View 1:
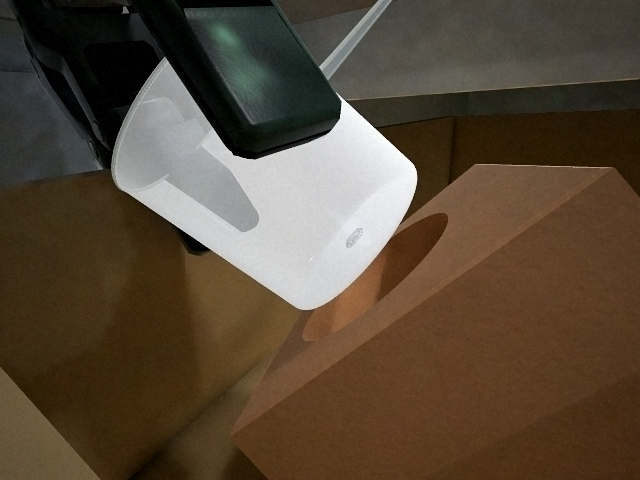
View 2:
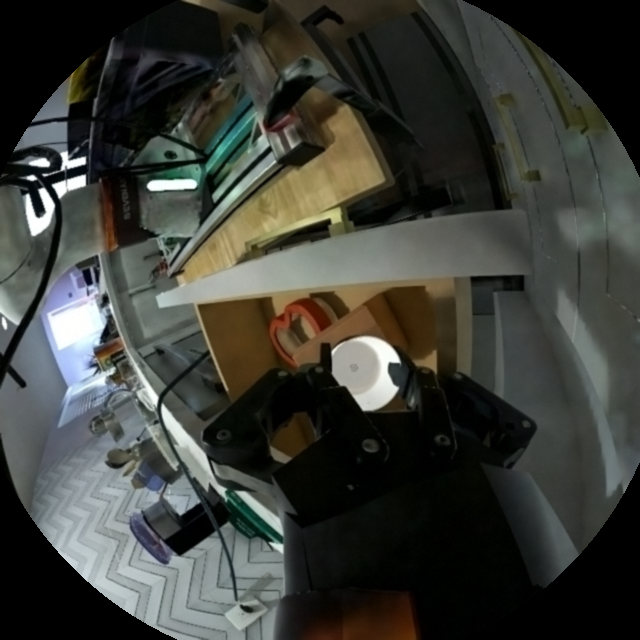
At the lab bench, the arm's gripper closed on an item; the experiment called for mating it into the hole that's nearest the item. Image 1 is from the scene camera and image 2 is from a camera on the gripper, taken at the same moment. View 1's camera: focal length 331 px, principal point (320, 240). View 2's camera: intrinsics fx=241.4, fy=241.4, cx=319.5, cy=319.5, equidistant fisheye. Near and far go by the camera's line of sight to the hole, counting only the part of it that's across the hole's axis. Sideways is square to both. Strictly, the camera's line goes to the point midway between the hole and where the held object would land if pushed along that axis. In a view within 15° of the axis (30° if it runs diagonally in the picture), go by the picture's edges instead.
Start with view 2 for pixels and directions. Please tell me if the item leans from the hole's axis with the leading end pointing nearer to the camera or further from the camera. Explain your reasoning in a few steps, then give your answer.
Leading end at (353, 367)
30 mm back along its center line: (360, 371)
If it were straight, that would be at (360, 381)
The difference has a component of 8.5 px nearer to the camera
At about 1.33 px/mm, that's 8.5 / 1.33 = 6.4 mm
Its tail end leans asin(6.4 / 30) = 12° that way, so its leading end points further from the camera
=> further
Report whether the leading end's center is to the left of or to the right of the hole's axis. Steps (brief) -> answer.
Leading end at (353, 367), hole at (356, 362)
Gap along the axis ≈ 9.4 mm
Pushed straight in, it lands at (352, 364)
Its miss has a component of 4.3 px to the left
Scale that way ≈ 1.19 px/mm
Offset = 4.3 / 1.19 = 3.6 mm
=> left
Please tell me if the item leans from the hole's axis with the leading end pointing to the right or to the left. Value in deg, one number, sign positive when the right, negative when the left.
-6
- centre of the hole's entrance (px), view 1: (370, 273)
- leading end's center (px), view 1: (356, 239)
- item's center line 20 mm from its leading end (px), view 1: (293, 189)
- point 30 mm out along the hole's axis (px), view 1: (293, 186)
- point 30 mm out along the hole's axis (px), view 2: (363, 375)
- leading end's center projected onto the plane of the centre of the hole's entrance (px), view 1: (380, 267)
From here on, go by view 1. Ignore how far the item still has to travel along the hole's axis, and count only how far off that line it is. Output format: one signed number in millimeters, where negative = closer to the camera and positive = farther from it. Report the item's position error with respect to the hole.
-2.0
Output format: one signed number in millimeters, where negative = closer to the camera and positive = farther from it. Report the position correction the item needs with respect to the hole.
2.0
